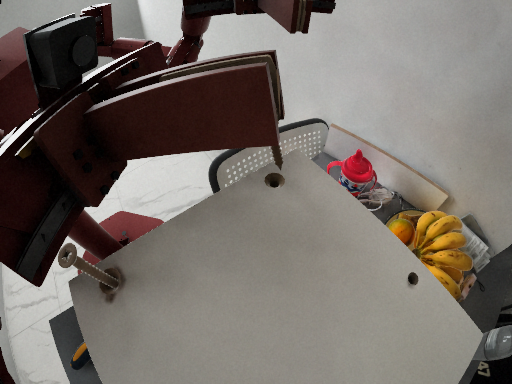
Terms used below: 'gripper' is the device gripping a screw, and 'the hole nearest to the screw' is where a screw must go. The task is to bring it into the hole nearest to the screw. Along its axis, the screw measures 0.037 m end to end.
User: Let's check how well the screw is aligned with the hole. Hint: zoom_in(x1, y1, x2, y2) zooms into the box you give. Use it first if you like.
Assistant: zoom_in(200, 120, 300, 220)
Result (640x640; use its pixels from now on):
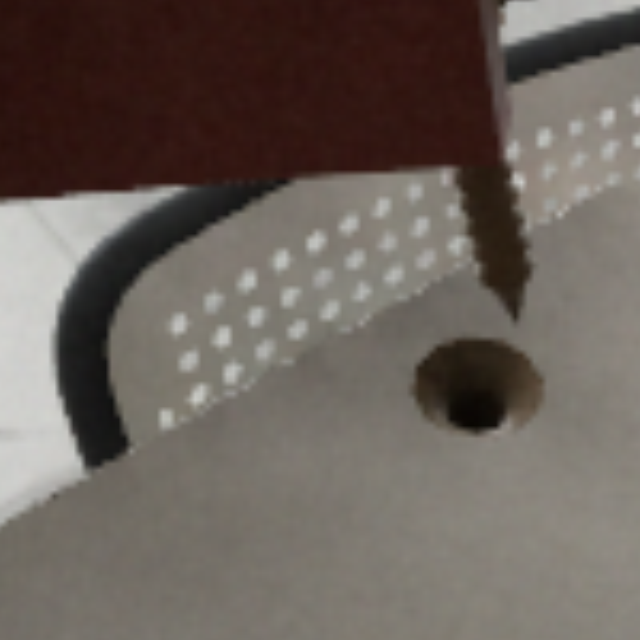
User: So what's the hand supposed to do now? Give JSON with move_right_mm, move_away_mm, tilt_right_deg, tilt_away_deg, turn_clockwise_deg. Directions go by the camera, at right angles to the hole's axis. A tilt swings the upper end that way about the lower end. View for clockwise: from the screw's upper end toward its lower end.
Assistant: {"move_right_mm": -2.0, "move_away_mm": -4.4, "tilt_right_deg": 13, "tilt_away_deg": -1, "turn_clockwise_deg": 0}
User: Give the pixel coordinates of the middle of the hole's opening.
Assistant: [477, 386]
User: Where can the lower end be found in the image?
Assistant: [518, 325]
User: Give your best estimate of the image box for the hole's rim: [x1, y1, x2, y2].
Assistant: [422, 345, 532, 430]
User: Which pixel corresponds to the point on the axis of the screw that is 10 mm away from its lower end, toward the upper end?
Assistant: [489, 200]
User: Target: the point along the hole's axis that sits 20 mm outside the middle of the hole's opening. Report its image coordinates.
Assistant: [496, 120]
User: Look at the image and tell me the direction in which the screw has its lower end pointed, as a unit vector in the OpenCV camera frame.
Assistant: [0.24, 0.62, 0.75]
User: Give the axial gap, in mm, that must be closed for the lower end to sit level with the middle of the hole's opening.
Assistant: 0.7 mm
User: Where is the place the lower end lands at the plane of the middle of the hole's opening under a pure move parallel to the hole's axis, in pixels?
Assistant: [517, 333]
